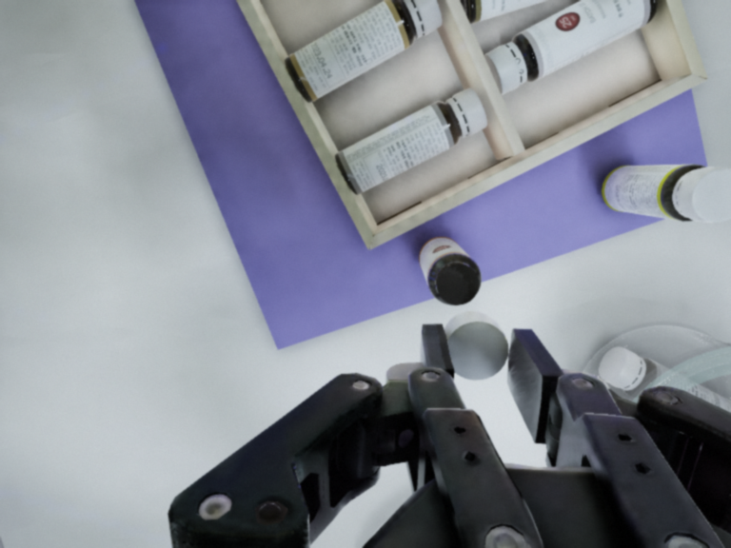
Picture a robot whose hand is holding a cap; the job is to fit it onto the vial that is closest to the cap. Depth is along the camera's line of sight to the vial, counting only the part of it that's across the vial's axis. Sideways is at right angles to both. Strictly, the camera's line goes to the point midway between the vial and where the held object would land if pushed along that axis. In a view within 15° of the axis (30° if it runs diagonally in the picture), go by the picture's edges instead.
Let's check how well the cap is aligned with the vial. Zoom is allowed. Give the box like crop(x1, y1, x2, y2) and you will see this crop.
crop(400, 240, 540, 380)
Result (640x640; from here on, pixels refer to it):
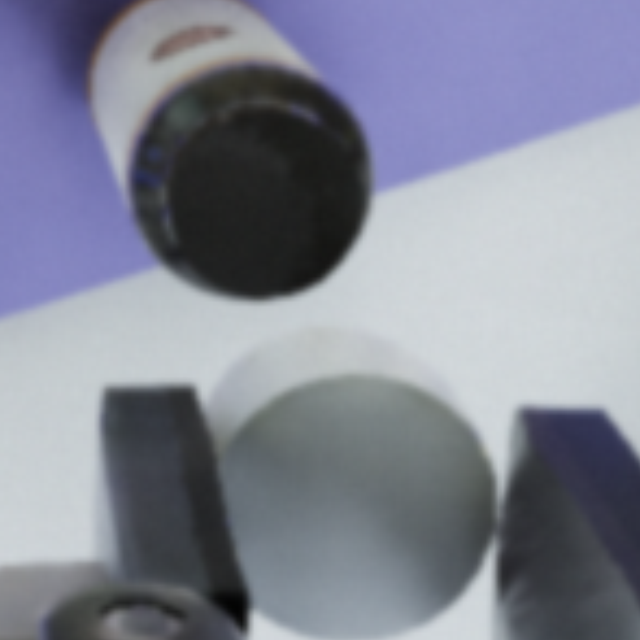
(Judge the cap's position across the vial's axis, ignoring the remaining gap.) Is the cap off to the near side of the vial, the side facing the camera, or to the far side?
far
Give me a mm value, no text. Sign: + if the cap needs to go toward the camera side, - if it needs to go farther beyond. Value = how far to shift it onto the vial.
9.9
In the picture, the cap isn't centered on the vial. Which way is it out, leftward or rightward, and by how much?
Leftward, 5.9 mm
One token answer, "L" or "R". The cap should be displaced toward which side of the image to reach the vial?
R
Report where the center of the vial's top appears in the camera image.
[266, 206]
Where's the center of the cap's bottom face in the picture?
[325, 450]
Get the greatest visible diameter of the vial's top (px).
198 px
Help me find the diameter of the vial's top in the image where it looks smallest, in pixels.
186 px
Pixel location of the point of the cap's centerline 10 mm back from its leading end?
[345, 494]
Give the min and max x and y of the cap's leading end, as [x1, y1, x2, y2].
[193, 324, 457, 572]
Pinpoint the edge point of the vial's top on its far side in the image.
[312, 288]
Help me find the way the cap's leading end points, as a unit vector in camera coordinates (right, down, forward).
[0.07, -0.20, 0.98]
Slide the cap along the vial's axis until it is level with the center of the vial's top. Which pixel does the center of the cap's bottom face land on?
[260, 323]
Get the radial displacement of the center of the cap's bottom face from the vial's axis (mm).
11.5 mm
